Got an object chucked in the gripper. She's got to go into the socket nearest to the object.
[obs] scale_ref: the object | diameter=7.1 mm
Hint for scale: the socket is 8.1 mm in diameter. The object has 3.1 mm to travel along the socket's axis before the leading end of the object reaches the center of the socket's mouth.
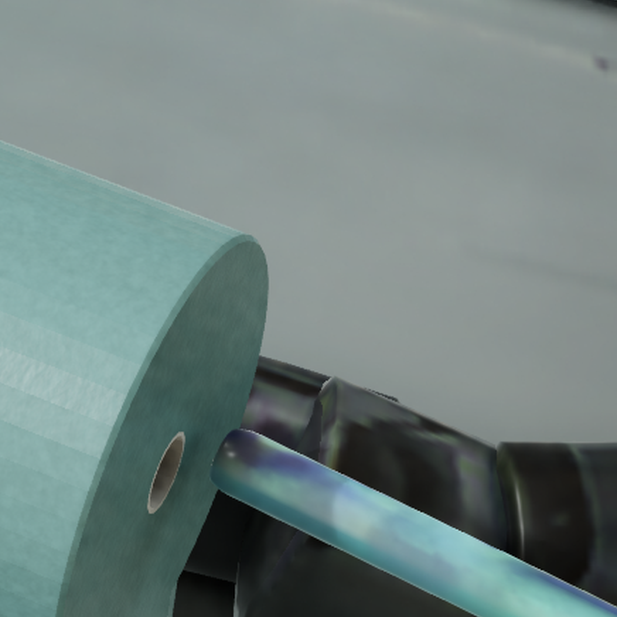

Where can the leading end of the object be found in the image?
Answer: x=220, y=453
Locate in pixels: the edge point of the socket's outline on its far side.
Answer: x=174, y=475
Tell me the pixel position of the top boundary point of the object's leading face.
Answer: x=234, y=423
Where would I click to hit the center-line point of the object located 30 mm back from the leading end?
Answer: x=476, y=577
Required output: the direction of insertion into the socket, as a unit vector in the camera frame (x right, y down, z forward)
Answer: [-0.90, -0.35, 0.24]
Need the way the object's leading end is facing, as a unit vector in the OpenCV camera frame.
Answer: [-0.88, -0.43, 0.21]
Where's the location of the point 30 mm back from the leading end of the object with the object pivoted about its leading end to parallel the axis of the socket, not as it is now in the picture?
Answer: x=484, y=556
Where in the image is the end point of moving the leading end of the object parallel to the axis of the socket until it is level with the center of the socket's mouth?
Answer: x=194, y=443
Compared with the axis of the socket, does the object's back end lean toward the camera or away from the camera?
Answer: Away
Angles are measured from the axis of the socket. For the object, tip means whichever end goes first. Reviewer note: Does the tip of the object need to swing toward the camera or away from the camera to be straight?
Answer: The tip needs to swing 2.1° away from the camera.
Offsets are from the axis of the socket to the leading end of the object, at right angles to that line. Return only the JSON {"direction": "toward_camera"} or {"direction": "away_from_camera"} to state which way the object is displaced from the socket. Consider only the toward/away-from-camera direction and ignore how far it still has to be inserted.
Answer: {"direction": "away_from_camera"}
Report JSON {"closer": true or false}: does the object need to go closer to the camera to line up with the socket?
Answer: {"closer": true}
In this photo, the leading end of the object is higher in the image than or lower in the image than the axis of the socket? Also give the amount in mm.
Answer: Higher, 4 mm
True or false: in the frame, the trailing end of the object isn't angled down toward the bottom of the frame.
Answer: False
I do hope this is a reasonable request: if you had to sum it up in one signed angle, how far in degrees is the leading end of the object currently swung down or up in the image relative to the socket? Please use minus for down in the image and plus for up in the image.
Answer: +4.4°
